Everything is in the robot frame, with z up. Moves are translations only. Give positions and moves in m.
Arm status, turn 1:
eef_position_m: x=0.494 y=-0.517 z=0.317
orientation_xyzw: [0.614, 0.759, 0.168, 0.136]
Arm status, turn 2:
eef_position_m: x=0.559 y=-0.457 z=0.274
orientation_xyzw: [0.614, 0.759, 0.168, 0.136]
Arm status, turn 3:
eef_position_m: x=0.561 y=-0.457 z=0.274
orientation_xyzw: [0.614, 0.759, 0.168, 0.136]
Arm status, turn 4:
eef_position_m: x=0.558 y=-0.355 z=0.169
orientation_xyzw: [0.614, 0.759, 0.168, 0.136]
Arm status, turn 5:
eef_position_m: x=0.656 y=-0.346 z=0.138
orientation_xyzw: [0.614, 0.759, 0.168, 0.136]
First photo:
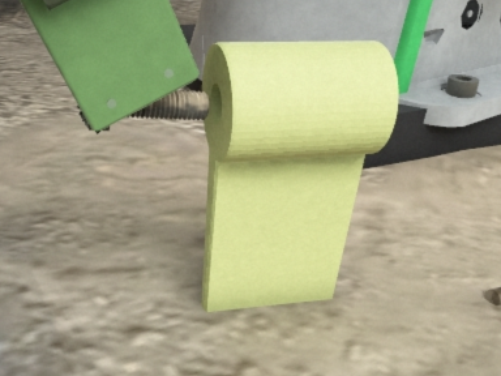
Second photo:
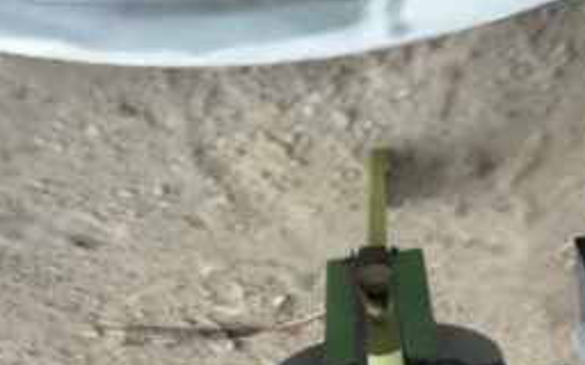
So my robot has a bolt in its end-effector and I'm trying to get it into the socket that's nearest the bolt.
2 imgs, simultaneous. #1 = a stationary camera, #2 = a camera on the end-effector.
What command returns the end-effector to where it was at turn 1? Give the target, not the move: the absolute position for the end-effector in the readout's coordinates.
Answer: x=0.494 y=-0.517 z=0.317
